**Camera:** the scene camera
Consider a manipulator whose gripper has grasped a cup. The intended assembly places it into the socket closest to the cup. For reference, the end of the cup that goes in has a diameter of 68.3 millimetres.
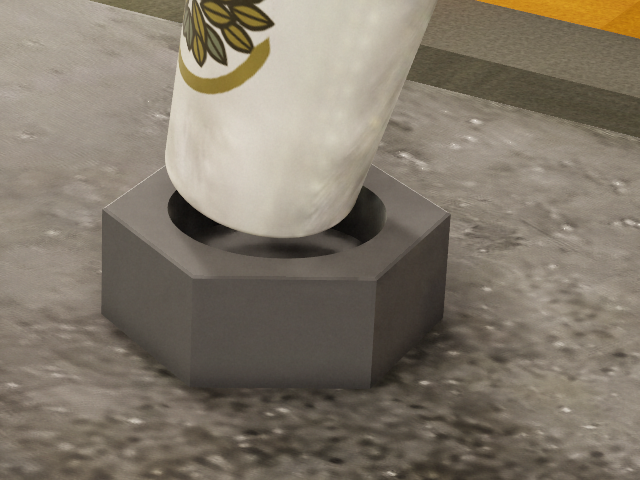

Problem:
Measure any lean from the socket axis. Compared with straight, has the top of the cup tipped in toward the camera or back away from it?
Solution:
It has tipped 14.0 degrees in toward the camera.
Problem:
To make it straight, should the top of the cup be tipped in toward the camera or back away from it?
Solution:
It should be tipped 14.0 degrees back away from the camera.
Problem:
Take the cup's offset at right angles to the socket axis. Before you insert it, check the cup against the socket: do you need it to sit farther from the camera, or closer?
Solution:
Closer
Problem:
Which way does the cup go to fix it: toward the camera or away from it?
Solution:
Toward the camera, 2.6 mm.
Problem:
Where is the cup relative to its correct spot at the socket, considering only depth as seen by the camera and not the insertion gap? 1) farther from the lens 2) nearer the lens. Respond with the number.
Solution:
1
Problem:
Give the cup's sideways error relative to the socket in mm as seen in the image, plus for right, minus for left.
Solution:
-6.0 mm
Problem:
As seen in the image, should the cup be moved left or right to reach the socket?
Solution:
Right
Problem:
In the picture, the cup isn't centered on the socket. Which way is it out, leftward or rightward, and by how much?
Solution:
Leftward, 6.0 mm
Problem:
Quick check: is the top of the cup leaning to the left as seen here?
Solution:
No.
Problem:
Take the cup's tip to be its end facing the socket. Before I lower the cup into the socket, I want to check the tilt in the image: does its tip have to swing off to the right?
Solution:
Yes
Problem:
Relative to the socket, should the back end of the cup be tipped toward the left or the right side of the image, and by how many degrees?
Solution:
Toward the left side, 10.0 degrees
